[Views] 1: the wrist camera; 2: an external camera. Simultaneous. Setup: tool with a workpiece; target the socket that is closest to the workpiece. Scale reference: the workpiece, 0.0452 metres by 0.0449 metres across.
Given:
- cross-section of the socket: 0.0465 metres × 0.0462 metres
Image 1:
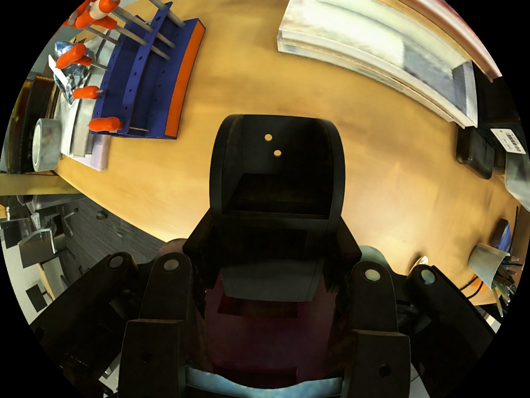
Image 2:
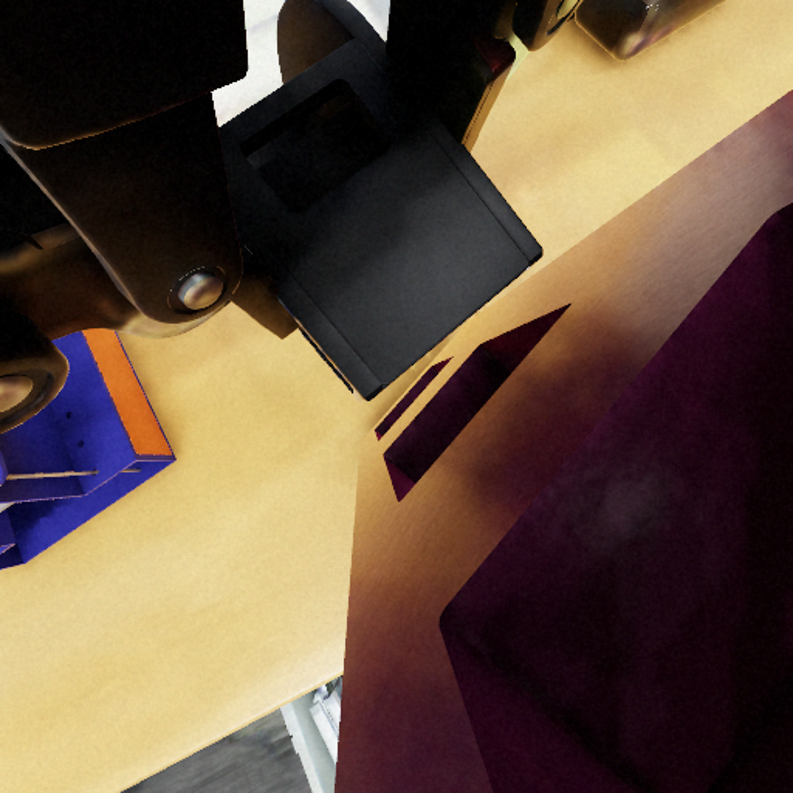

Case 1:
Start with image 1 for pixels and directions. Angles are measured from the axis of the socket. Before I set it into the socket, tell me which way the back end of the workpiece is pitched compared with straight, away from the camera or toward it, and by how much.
Toward the camera by 2°

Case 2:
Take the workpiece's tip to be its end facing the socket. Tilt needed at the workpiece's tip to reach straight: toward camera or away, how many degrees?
Toward, 2°

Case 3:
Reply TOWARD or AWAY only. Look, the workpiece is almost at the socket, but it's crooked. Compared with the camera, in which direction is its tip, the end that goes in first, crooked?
AWAY

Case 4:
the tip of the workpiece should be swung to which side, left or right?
right

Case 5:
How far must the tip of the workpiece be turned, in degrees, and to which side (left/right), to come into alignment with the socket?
8 degrees, right

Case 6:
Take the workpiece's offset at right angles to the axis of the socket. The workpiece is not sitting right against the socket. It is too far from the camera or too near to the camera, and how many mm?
Too far from the camera, by 2 mm.

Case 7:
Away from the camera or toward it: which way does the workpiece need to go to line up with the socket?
toward

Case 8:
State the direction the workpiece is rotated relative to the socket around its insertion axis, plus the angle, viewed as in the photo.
counterclockwise, 2°

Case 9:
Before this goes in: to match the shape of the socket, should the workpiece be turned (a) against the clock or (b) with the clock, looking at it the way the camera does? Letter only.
b

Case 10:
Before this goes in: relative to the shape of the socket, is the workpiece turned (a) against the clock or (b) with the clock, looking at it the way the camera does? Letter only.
a

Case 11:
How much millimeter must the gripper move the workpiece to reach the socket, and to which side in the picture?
8 mm to the left
